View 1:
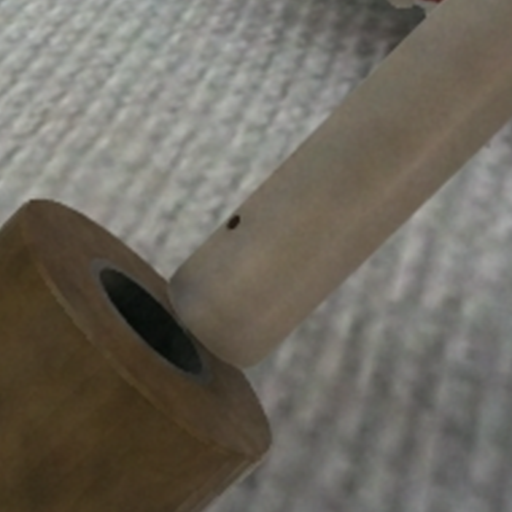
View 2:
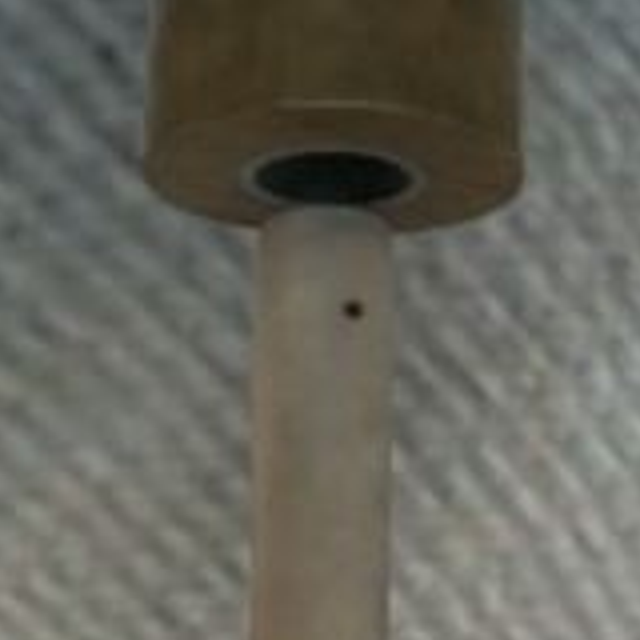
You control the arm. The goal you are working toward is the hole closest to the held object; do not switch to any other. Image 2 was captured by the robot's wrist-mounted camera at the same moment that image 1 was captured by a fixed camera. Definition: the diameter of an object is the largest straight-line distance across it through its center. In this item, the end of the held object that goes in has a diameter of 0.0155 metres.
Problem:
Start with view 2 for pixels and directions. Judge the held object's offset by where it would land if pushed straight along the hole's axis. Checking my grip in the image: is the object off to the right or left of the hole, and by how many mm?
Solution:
Left, 0.7 mm

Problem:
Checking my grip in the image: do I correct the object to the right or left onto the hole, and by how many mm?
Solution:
Right, 0.7 mm

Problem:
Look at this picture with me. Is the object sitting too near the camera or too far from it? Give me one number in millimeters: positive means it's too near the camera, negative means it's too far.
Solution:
-8.2 mm
